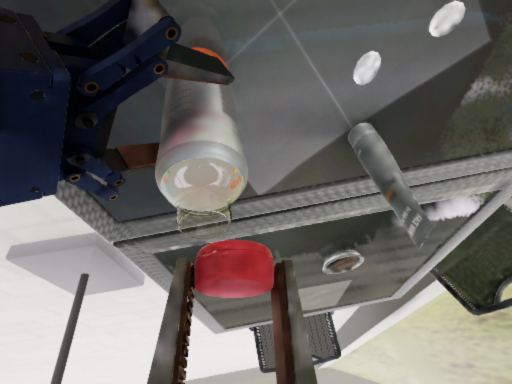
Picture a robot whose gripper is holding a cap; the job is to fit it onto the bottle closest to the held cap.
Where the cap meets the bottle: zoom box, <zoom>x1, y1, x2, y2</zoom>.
<zoom>170, 150, 330, 310</zoom>
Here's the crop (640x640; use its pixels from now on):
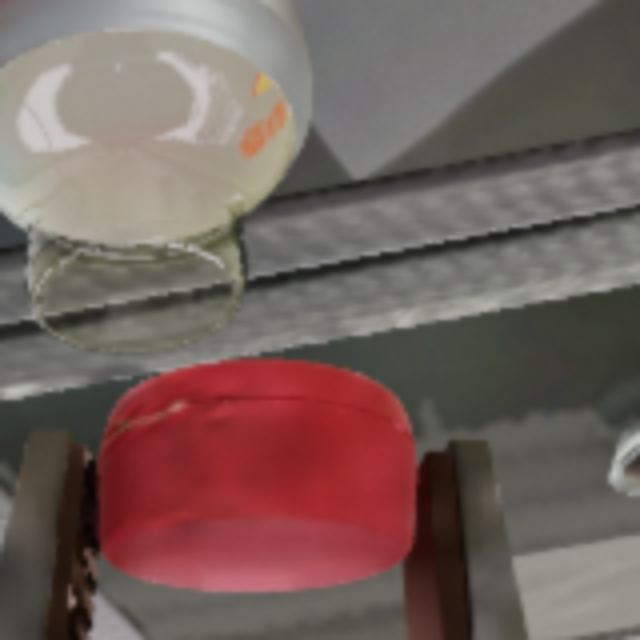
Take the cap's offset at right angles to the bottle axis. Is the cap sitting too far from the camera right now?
No
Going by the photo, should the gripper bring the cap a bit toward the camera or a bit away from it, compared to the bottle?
A bit away from the camera, 4 mm.
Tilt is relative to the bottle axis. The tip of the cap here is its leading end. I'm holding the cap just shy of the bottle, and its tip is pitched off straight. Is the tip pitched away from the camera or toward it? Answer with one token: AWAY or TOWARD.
TOWARD
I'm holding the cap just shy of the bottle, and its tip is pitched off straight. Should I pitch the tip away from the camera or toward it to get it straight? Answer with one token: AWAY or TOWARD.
AWAY
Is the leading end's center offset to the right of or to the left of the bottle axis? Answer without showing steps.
right
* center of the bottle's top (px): [139, 301]
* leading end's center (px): [260, 414]
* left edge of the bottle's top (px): [30, 311]
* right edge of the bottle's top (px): [245, 292]
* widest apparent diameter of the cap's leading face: 292 px
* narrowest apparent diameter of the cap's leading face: 110 px
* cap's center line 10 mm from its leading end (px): [259, 492]
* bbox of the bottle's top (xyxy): [30, 239, 242, 355]
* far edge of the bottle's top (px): [147, 354]
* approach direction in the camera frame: [-0.15, -0.77, 0.63]
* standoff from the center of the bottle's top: 2.1 cm
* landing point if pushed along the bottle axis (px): [245, 276]
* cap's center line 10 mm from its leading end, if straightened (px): [268, 489]
